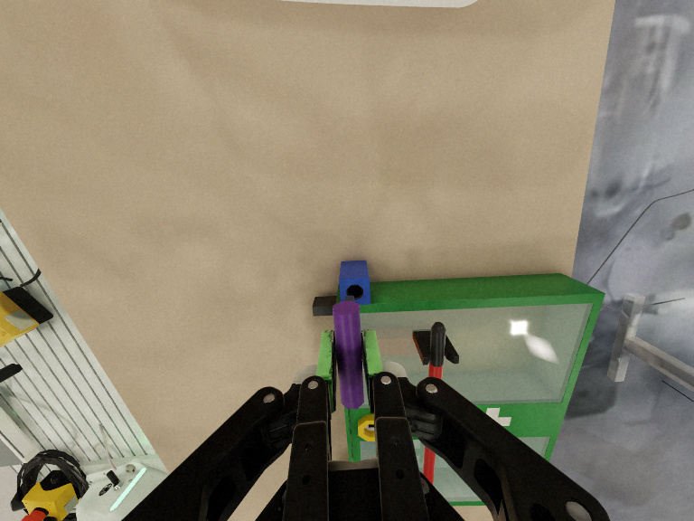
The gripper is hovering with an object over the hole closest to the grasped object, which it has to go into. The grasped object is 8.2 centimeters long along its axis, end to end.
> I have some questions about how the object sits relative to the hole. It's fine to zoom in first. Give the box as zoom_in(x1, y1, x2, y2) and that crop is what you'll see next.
zoom_in(300, 270, 400, 370)
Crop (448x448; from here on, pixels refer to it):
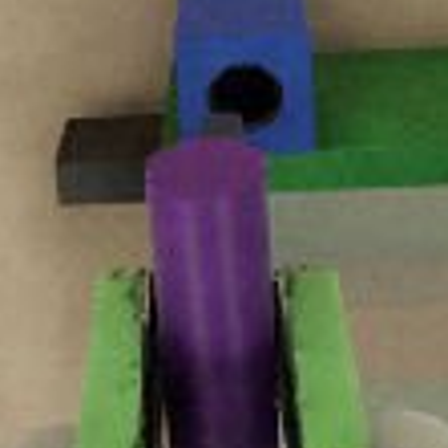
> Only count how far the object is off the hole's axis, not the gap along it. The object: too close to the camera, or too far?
Too far
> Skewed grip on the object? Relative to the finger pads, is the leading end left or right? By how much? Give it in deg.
2° right
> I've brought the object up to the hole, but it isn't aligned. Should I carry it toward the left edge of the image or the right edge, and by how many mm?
The right edge, 5 mm
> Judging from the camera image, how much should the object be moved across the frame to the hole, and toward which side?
5 mm toward the right
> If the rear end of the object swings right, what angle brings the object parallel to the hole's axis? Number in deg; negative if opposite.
0
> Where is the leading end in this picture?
[222, 126]
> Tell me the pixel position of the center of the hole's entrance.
[245, 98]
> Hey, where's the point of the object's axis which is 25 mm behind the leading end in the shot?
[222, 193]
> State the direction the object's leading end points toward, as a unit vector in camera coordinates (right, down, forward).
[0.01, -0.32, 0.95]
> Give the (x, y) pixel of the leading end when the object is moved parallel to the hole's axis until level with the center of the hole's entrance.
[222, 109]
